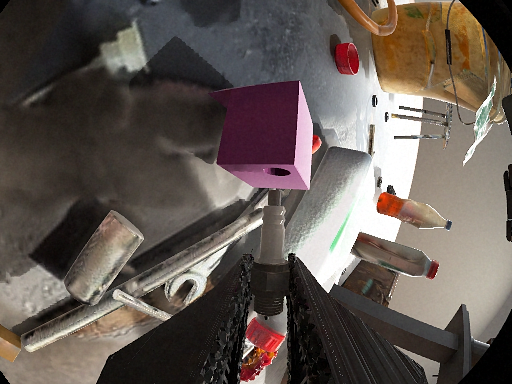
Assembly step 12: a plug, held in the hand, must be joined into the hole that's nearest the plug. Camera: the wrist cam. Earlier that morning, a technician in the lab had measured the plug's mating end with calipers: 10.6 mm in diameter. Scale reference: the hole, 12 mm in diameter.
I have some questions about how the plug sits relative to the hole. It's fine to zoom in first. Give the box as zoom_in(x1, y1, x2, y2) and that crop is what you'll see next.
zoom_in(200, 150, 330, 280)
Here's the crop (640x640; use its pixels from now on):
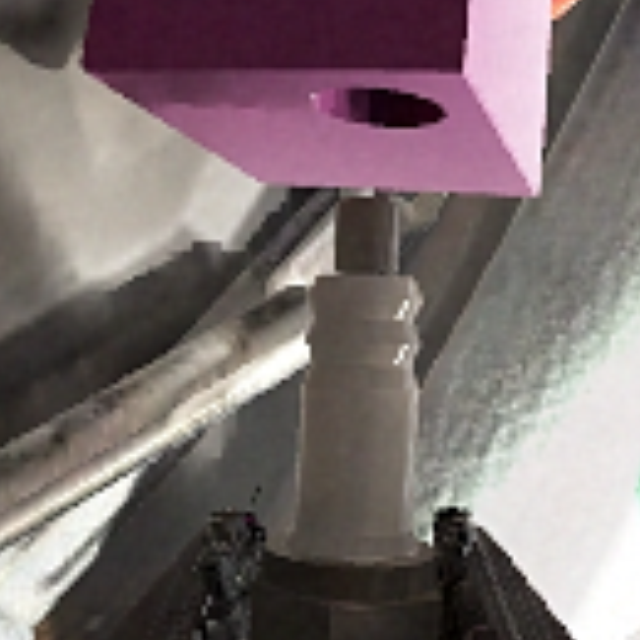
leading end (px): (368, 199)
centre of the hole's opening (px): (378, 108)
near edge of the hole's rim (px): (381, 87)
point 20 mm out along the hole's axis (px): (353, 333)
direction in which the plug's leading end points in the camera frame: [0.05, -0.99, 0.10]
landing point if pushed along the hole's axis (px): (377, 122)

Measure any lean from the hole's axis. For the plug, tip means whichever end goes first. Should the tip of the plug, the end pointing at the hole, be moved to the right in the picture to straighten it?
Yes

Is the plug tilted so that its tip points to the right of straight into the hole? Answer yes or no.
no

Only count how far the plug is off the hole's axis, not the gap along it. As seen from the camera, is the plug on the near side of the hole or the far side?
far

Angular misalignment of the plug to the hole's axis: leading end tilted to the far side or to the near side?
near side
